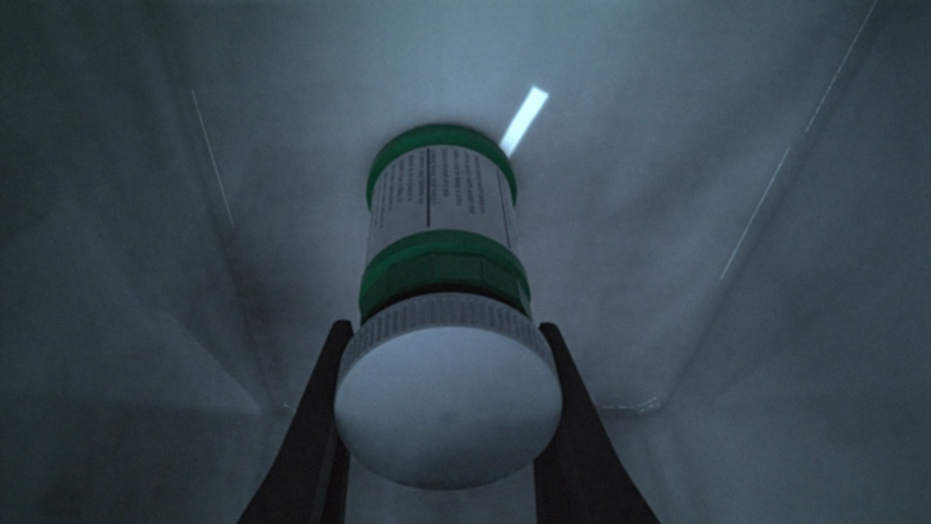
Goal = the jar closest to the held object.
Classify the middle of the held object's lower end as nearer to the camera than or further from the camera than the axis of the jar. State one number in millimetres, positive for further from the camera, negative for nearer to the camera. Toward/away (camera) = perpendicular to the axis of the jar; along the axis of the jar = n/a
1.7
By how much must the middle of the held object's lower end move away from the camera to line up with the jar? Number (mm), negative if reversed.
-1.7
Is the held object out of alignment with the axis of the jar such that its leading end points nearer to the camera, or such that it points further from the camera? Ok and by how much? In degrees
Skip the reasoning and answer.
13° further
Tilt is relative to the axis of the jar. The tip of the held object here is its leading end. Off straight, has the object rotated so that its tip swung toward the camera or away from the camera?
Away from the camera
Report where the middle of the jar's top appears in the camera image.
(446, 338)
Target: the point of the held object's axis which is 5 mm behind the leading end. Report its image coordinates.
(448, 400)
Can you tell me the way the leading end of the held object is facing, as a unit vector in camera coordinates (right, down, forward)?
[-0.05, -0.51, 0.86]
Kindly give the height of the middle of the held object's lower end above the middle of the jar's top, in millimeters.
9.3
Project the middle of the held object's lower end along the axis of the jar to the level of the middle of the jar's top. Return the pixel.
(446, 343)
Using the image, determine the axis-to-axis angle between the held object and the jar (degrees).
13
